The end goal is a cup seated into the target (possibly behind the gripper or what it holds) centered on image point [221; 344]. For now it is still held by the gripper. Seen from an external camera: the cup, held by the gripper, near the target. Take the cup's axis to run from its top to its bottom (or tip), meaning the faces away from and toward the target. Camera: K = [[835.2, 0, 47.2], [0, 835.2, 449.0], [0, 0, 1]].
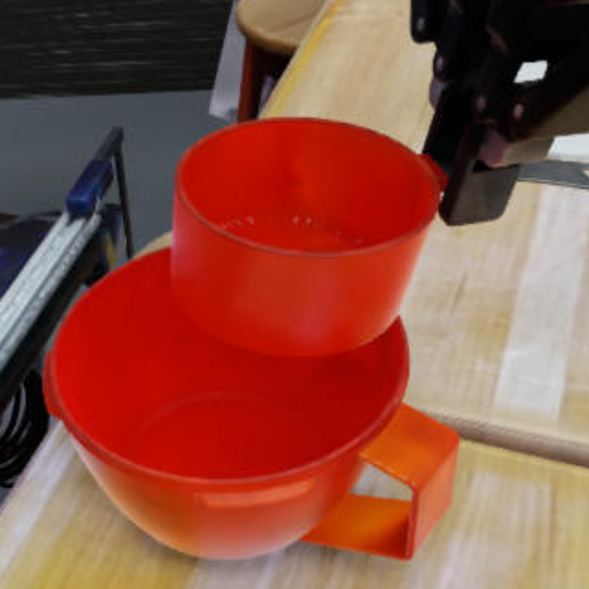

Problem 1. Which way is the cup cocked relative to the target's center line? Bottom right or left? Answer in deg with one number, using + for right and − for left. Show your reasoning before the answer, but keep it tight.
Bottom at (283, 283)
30 mm back along its center line: (297, 215)
If it were straight, that would be at (286, 217)
The difference has a component of 10.6 px right
At about 2.92 px/mm, that's 10.6 / 2.92 = 3.6 mm
Its top leans asin(3.6 / 30) = 7° that way, so its bottom points left
Final answer: -7
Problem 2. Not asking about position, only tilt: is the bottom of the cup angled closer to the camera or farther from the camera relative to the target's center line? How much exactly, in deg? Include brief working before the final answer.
Bottom at (283, 283)
30 mm back along its center line: (297, 215)
If it were straight, that would be at (286, 217)
The difference has a component of 2.4 px farther from the camera
At about 1.69 px/mm, that's 2.4 / 1.69 = 1.4 mm
Its top leans asin(1.4 / 30) = 3° that way, so its bottom points closer to the camera
Final answer: Closer, 3°
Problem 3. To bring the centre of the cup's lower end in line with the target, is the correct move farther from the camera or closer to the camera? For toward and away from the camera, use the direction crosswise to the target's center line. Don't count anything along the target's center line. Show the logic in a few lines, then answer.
Bottom at (283, 283), target at (221, 344)
Gap along the axis ≈ 16.6 mm
Pushed straight in, it lands at (281, 316)
Its miss has a component of 26.8 px farther from the camera
Scale that way ≈ 1.73 px/mm
Offset = 26.8 / 1.73 = 15.5 mm
Final answer: Closer
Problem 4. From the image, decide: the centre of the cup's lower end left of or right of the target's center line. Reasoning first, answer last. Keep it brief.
Bottom at (283, 283), target at (221, 344)
Gap along the axis ≈ 16.6 mm
Pushed straight in, it lands at (281, 316)
Its miss has a component of 60.1 px right
Scale that way ≈ 2.6 px/mm
Offset = 60.1 / 2.6 = 23.1 mm
Final answer: Right
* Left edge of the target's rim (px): (56, 346)
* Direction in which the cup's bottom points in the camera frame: [0.05, 0.66, 0.75]
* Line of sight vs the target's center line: 46°
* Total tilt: 7°
